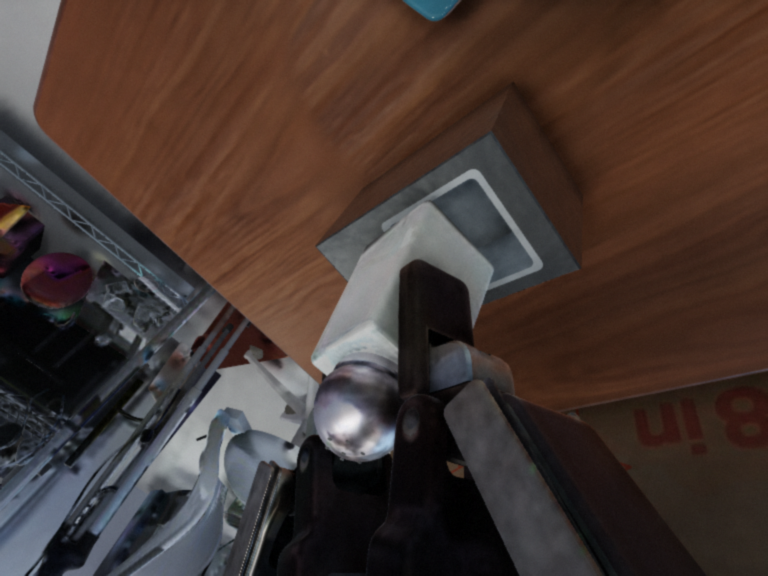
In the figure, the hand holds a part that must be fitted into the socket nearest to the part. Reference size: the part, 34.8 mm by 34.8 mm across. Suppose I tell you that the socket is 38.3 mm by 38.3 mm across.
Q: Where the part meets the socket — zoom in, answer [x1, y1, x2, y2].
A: [280, 90, 680, 490]
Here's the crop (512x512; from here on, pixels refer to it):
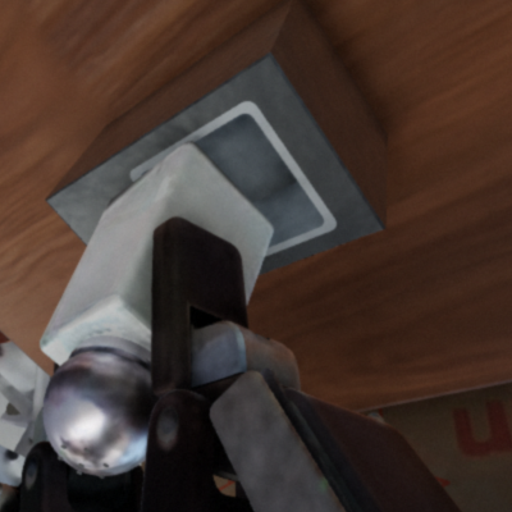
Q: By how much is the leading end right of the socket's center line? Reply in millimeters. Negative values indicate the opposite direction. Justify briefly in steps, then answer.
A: Leading end at [189, 212], socket at [228, 199]
Gap along the axis ≈ 3.9 mm
Pushed straight in, it lands at [193, 204]
Its miss has a component of 30.2 px left
Scale that way ≈ 3.55 px/mm
Offset = 30.2 / 3.55 = 8.5 mm
Answer: -8.5
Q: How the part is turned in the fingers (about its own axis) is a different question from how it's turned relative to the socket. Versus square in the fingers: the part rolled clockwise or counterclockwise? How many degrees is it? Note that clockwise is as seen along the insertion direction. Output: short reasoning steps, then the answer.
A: Across its leading end, its midline runs from [147, 169] to [229, 253]
Square in the fingers, that would run from [146, 170] to [230, 252]
So it's rolled about 1° clockwise
Answer: clockwise, 1°
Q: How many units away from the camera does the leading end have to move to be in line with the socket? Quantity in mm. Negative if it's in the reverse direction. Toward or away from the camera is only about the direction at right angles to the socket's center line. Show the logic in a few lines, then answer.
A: Leading end at [189, 212], socket at [228, 199]
Gap along the axis ≈ 3.9 mm
Pushed straight in, it lands at [193, 204]
Its miss has a component of 18.9 px away from the camera
Scale that way ≈ 2.88 px/mm
Offset = 18.9 / 2.88 = 6.6 mm
Answer: -6.6
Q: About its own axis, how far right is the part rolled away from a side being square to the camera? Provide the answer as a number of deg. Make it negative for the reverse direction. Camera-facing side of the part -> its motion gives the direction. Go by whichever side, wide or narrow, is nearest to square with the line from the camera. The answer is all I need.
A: 28
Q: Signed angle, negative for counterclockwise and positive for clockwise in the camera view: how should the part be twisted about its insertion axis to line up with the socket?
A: 6°
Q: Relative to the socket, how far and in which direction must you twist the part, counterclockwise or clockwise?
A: Twist it 6° clockwise.
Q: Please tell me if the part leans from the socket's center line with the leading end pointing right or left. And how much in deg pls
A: left, 1°
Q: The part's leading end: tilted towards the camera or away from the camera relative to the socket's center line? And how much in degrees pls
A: towards, 1°
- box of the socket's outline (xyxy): [137, 110, 327, 269]
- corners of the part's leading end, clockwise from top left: [108, 199], [192, 135], [277, 227], [188, 275]
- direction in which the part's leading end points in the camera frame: [0.32, -0.63, 0.71]
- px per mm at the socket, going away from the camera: 3.0
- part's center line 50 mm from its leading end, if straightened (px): [129, 341]
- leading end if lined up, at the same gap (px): [225, 207]
